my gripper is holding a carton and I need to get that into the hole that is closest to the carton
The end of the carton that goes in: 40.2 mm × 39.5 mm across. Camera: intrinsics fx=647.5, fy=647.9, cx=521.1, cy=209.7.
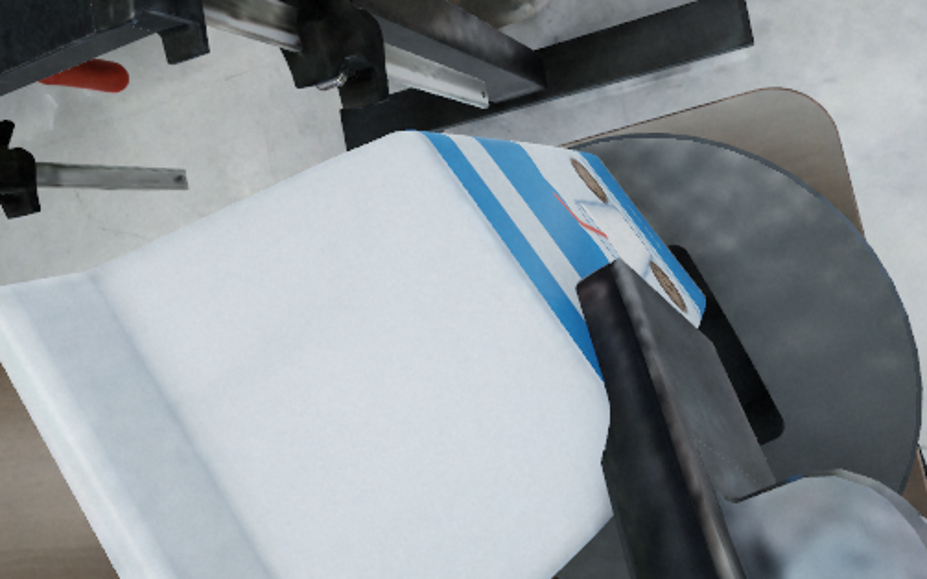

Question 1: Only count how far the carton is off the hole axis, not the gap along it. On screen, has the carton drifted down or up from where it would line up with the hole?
Up
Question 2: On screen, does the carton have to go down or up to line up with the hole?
Down
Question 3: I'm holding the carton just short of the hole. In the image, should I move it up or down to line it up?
down
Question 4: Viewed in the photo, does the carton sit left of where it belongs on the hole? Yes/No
Yes
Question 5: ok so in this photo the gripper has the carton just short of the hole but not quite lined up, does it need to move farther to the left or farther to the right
farther to the right
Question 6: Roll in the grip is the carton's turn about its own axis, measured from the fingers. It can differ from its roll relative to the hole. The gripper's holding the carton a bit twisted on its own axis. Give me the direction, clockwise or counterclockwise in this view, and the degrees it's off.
Counterclockwise, 3.7°
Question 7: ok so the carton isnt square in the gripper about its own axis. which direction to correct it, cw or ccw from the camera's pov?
cw
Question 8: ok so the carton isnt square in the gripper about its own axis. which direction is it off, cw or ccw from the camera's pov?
ccw
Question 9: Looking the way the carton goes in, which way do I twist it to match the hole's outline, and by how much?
Clockwise, 7.8°
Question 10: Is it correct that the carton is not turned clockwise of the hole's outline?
Yes
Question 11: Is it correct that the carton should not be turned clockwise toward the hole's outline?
No
